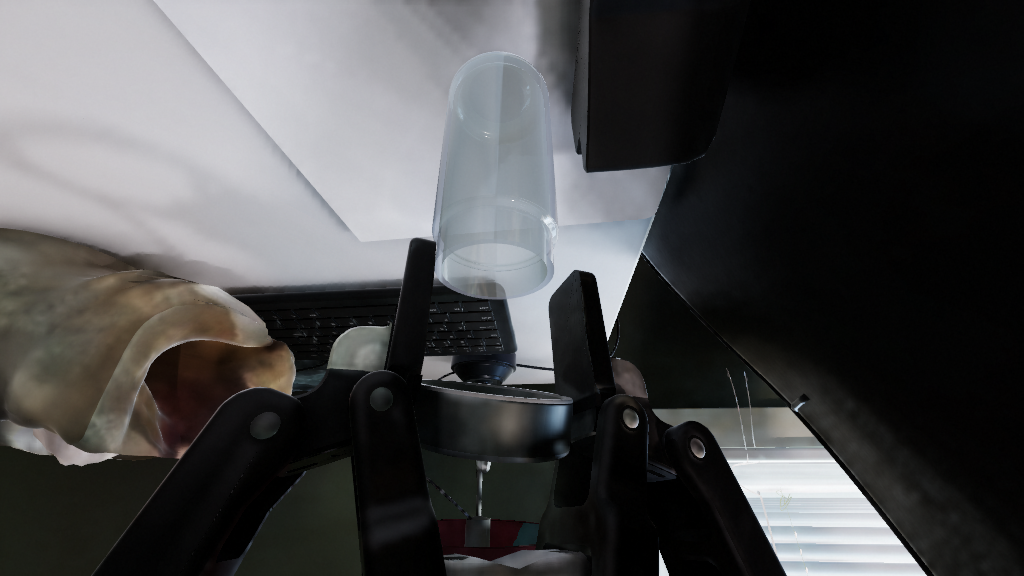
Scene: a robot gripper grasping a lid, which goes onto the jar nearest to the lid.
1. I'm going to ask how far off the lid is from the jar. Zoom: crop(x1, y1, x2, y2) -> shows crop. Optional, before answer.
crop(360, 130, 690, 460)
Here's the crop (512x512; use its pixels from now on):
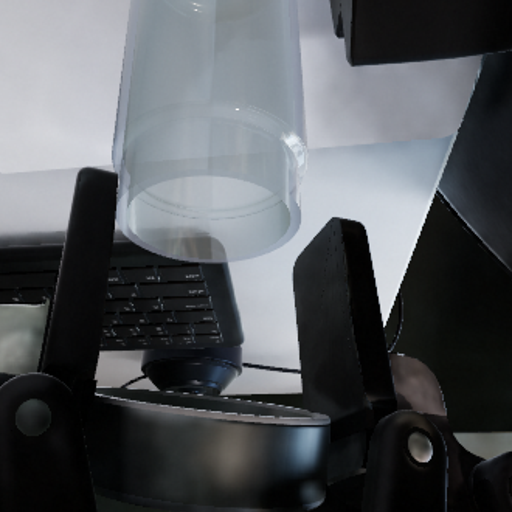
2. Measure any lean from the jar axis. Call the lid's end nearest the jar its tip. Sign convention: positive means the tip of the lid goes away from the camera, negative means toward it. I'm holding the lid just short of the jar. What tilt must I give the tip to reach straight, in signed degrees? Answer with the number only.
16
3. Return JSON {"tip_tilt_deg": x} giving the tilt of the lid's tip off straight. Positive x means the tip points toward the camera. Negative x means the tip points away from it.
{"tip_tilt_deg": 16}
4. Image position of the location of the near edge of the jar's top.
[210, 168]
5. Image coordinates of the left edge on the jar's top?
[115, 220]
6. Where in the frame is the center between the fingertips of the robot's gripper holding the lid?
[215, 218]
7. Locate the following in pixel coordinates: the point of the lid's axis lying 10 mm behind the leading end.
[197, 460]
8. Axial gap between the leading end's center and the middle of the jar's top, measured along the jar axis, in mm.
36.9 mm
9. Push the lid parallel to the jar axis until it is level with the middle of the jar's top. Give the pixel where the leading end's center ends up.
[208, 221]
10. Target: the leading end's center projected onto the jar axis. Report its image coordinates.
[204, 402]
